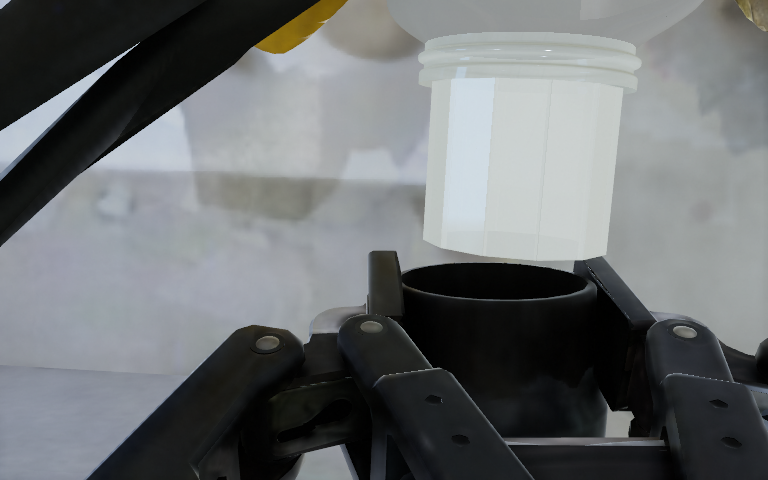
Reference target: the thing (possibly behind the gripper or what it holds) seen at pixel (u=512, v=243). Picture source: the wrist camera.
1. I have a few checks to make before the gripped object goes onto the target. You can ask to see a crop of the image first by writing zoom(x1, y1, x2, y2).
zoom(240, 40, 680, 480)
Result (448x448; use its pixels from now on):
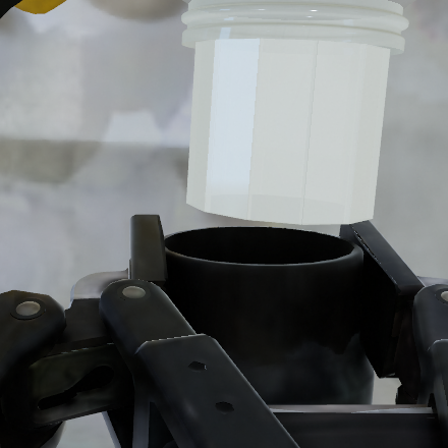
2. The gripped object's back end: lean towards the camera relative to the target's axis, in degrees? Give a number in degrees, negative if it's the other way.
+0.5
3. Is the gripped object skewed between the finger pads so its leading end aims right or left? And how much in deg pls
1.1 deg left
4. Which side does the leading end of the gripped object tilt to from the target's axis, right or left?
Left
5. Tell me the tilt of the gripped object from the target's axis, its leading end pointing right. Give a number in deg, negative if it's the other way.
-3.3
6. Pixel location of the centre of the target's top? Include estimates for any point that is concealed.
[277, 207]
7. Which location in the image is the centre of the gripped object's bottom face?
[256, 242]
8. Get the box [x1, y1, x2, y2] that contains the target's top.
[188, 193, 372, 225]
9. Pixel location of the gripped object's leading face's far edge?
[258, 224]
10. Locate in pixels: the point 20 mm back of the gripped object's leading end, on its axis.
[254, 326]
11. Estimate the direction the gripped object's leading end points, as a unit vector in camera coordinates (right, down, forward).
[-0.01, -0.99, -0.14]
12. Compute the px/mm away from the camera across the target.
0.7
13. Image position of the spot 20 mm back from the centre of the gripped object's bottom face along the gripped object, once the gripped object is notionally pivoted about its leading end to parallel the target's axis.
[249, 326]
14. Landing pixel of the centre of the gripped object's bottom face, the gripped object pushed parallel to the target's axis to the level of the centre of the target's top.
[259, 206]
